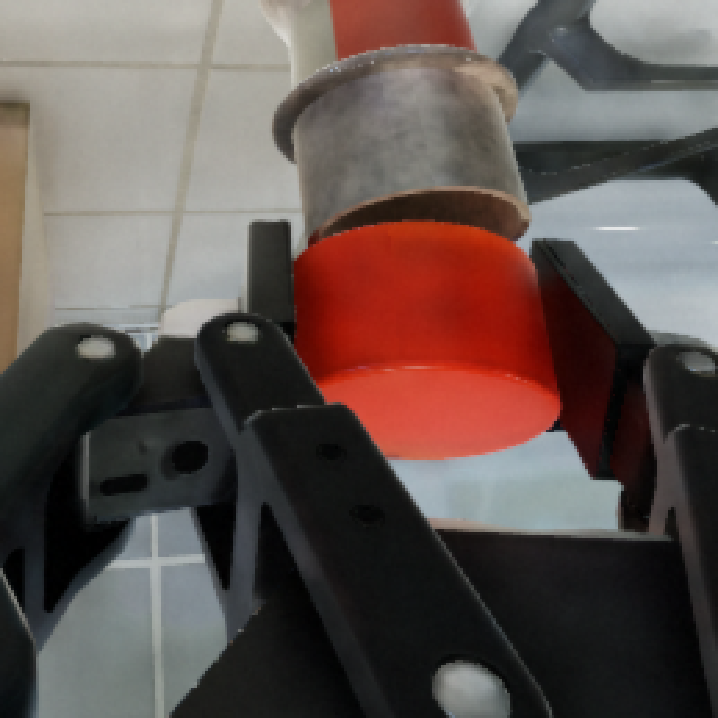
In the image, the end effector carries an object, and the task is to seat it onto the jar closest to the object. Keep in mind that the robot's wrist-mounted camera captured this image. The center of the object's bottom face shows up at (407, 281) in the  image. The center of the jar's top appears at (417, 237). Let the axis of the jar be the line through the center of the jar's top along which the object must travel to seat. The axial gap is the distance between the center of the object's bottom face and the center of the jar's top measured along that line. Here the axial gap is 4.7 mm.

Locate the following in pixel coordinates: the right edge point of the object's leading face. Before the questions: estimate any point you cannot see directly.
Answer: (535, 272)

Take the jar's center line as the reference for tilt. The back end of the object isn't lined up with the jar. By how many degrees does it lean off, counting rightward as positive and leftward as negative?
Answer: -5.0°

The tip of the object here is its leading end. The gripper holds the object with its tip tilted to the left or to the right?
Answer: The tip is tilted to the right.

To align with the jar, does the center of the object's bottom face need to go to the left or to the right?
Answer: right

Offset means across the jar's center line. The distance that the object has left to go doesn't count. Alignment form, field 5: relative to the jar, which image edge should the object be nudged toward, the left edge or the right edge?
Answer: Right edge

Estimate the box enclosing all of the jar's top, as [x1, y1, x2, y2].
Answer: [306, 185, 530, 279]

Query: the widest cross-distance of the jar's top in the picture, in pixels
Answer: 227 px

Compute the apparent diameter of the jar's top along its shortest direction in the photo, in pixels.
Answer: 87 px

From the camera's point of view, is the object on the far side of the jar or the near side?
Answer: The far side

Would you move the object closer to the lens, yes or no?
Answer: Yes

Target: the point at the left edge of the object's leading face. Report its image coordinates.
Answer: (286, 290)

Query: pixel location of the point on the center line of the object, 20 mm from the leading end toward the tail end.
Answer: (418, 397)

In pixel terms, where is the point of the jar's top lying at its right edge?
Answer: (532, 218)

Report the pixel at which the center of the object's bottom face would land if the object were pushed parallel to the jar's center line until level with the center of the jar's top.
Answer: (402, 256)

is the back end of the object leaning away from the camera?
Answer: no

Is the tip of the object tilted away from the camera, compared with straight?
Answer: Yes
